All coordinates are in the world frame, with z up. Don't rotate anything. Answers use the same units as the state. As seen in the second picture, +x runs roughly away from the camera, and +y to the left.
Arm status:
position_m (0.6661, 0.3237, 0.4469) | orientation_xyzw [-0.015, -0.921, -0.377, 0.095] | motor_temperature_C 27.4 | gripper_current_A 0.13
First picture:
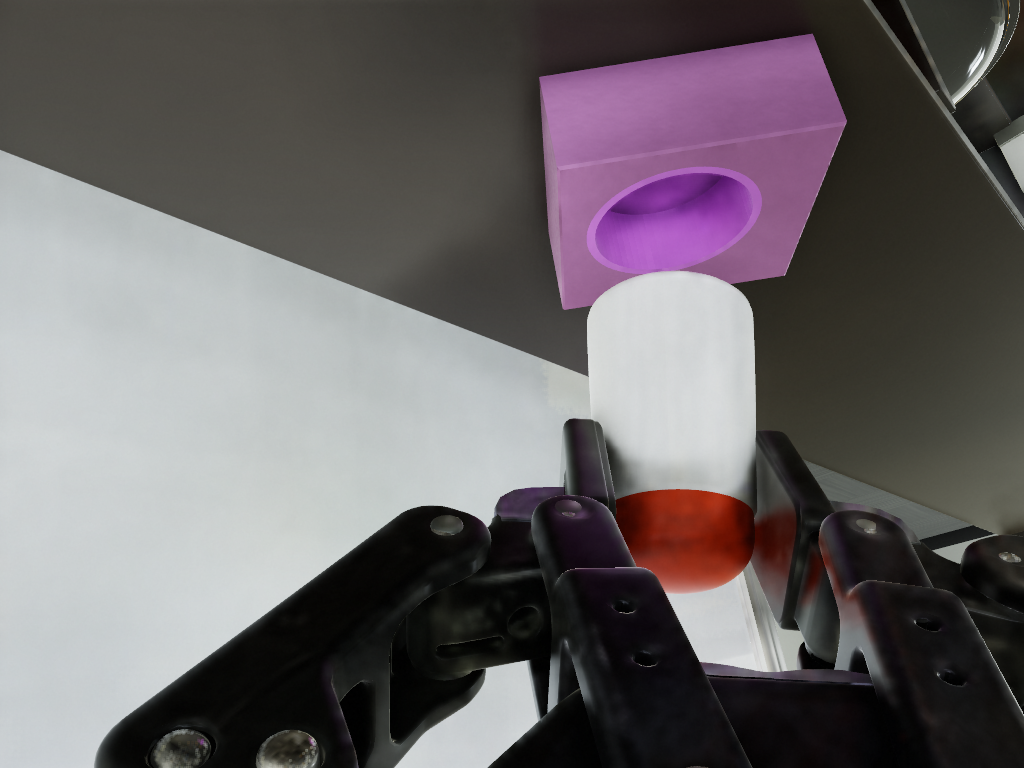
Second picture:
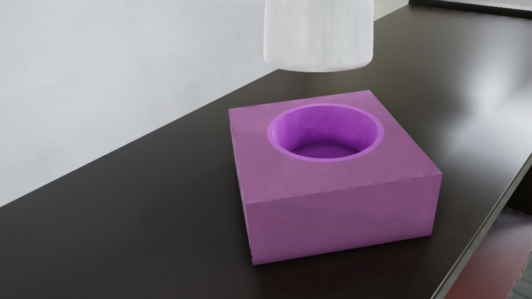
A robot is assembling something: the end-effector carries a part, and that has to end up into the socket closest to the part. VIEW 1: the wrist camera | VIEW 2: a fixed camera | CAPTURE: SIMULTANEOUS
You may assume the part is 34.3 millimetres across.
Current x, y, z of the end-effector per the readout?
(0.6661, 0.3237, 0.4469)
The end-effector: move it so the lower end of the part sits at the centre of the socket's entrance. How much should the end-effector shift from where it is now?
(-0.0055, -0.0015, -0.0216)
